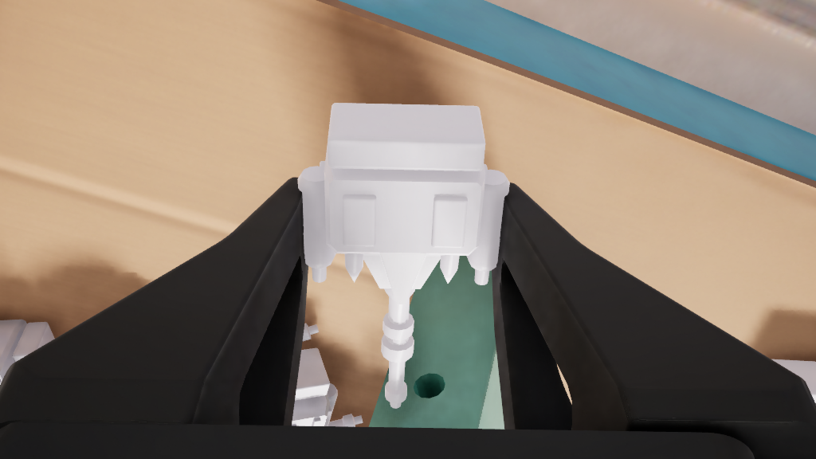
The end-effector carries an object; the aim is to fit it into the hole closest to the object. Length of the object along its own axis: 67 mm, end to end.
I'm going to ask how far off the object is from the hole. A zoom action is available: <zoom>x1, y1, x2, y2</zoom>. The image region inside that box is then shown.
<zoom>280, 229, 510, 459</zoom>
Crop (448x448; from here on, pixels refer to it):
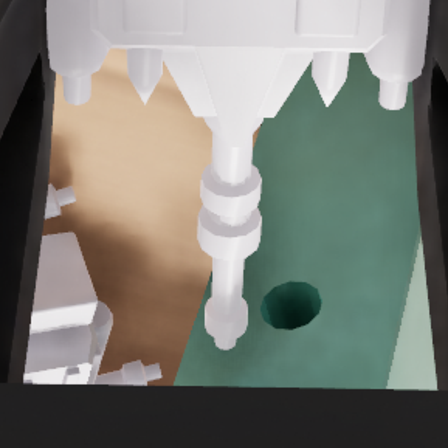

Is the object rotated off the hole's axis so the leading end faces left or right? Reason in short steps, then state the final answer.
Leading end at [225, 341]
30 mm back along its center line: [233, 116]
If it were straight, that would be at [158, 133]
The difference has a component of 76.7 px right
At about 10.75 px/mm, that's 76.7 / 10.75 = 7.1 mm
Its tail end leans asin(7.1 / 30) = 14° that way, so its leading end points left
=> left

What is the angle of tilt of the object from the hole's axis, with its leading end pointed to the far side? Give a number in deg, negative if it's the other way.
0

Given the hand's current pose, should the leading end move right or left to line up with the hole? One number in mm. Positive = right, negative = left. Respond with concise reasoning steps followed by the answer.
Leading end at [225, 341], hole at [291, 305]
Gap along the axis ≈ 3.1 mm
Pushed straight in, it lands at [231, 361]
Its miss has a component of 73.2 px left
Scale that way ≈ 9.46 px/mm
Offset = 73.2 / 9.46 = 7.7 mm
=> 7.7

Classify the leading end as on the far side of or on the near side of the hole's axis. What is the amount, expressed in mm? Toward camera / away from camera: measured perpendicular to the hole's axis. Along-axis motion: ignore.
5.0 mm to the near side

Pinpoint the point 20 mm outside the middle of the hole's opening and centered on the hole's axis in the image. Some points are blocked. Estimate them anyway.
[254, 173]

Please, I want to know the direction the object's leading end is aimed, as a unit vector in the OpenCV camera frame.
[-0.03, 0.81, 0.58]
